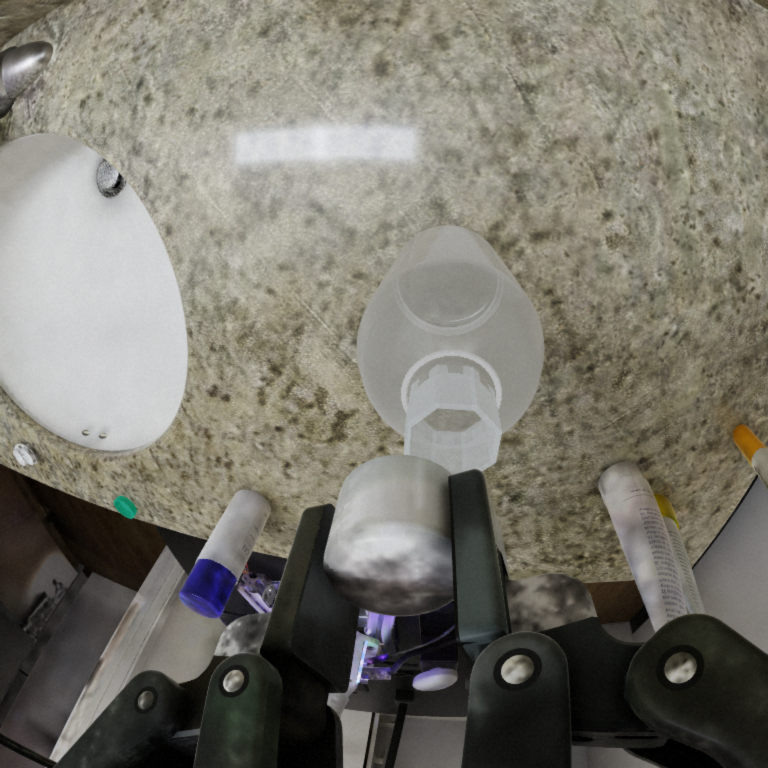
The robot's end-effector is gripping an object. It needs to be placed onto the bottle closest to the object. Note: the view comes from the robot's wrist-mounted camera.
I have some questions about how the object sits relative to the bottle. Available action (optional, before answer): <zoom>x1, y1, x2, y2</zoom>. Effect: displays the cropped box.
<zoom>250, 350, 530, 630</zoom>
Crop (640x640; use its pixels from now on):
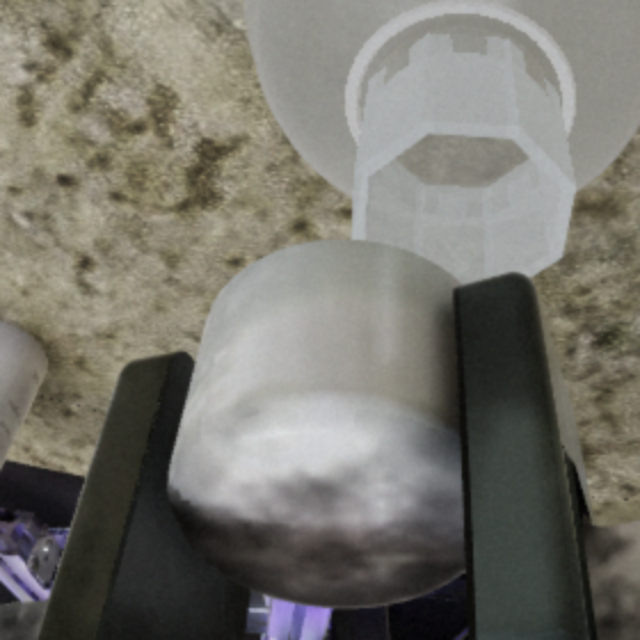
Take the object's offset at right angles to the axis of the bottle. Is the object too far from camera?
Yes
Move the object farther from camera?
No
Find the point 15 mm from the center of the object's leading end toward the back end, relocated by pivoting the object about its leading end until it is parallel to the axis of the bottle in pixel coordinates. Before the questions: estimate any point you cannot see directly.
(329, 475)
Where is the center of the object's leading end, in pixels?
(345, 354)
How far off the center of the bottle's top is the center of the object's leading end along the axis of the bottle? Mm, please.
9 mm
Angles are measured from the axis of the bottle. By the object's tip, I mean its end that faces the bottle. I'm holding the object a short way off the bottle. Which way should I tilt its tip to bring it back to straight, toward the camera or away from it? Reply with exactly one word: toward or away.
toward
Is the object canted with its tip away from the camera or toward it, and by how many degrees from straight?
Tip away from the camera, 4°
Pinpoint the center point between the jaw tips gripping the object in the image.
(350, 389)
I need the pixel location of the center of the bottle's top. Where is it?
(461, 217)
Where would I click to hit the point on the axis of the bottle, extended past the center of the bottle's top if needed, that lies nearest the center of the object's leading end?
(462, 275)
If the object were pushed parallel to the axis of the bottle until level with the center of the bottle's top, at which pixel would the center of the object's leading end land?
(353, 296)
